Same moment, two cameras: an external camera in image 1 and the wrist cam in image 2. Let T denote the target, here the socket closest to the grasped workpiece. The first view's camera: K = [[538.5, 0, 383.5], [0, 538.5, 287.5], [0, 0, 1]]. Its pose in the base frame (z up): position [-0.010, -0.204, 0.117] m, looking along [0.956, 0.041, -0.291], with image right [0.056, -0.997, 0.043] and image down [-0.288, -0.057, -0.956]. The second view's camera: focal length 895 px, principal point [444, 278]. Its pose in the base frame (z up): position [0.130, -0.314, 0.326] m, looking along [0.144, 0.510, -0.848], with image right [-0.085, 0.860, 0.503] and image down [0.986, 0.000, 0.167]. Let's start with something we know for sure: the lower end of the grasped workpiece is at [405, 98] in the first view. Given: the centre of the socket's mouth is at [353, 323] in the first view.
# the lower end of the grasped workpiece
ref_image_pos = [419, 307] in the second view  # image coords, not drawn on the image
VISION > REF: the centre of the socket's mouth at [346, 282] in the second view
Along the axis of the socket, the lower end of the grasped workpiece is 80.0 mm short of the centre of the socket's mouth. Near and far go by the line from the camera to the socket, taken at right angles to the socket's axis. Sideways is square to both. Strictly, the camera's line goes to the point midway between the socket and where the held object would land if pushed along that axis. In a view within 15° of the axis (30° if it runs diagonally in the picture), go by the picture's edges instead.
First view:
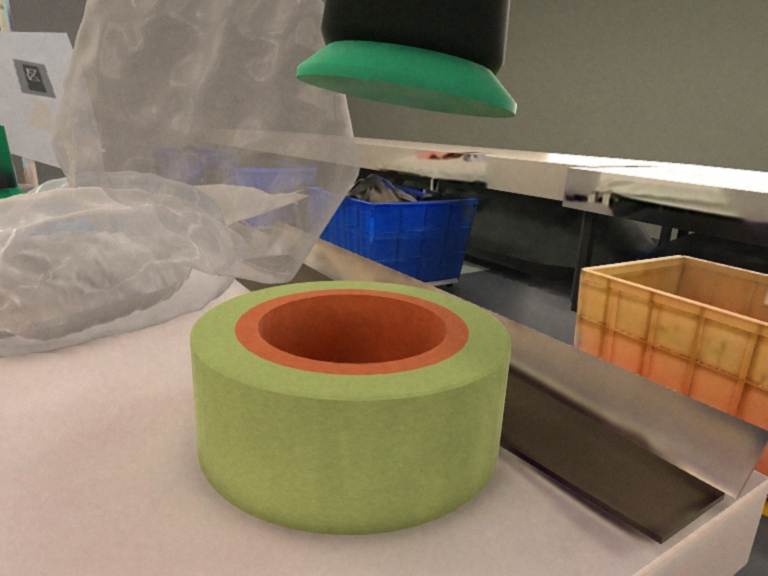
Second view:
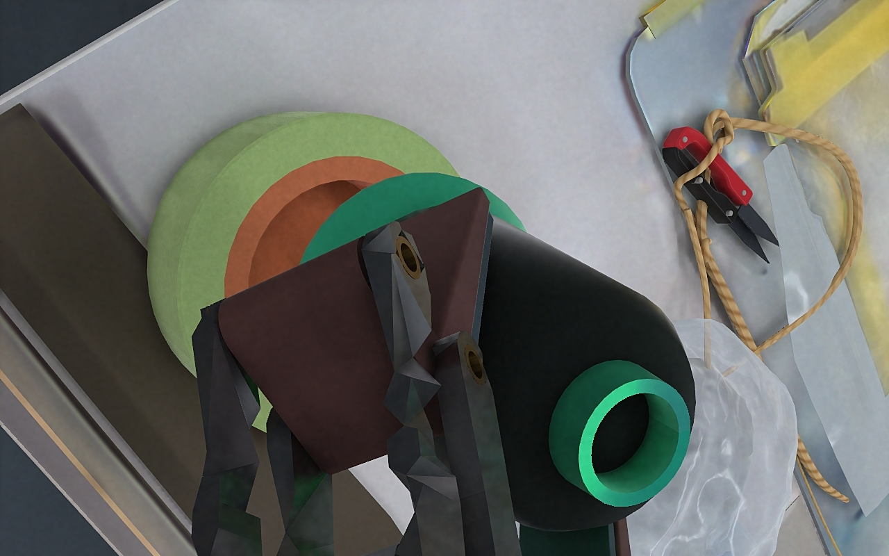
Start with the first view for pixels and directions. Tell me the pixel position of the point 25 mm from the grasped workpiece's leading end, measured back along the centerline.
[420, 13]
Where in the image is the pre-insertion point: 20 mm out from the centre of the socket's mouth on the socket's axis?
[355, 271]
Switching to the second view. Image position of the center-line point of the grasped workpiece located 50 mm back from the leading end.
[506, 363]
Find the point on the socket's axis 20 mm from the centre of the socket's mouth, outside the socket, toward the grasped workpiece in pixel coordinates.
[371, 292]
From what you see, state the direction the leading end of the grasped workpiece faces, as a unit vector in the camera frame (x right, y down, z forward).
[-0.39, -0.21, 0.90]
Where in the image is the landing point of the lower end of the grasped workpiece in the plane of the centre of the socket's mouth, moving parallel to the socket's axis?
[306, 260]
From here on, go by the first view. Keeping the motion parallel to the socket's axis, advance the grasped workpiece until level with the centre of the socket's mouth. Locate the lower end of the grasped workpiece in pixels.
[393, 333]
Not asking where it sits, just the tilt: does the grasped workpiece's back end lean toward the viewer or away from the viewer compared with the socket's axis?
away
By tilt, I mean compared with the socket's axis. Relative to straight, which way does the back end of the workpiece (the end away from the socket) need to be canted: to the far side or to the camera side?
Camera side
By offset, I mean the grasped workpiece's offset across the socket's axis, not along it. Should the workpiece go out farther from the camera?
Yes
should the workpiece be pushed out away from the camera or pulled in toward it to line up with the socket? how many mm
pushed out away from the camera, 8.4 mm
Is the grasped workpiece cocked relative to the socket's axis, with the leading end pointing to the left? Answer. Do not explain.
yes
